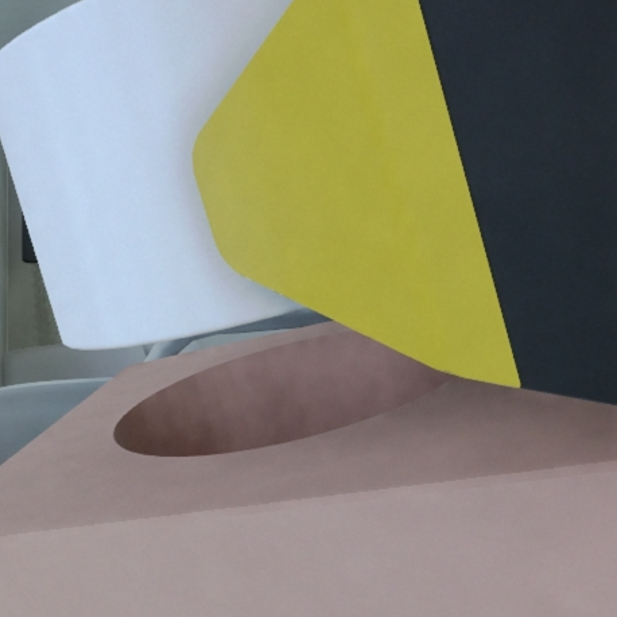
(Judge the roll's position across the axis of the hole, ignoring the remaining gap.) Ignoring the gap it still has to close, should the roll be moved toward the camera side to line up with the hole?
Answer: No
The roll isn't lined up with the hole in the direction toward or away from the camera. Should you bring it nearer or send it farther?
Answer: Farther
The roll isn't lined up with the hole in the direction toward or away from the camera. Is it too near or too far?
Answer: Too near
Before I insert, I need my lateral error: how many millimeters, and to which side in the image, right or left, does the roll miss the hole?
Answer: 1 mm, right
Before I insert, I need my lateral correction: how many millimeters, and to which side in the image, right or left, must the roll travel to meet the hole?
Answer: 1 mm, left
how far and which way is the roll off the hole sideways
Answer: 1 mm right
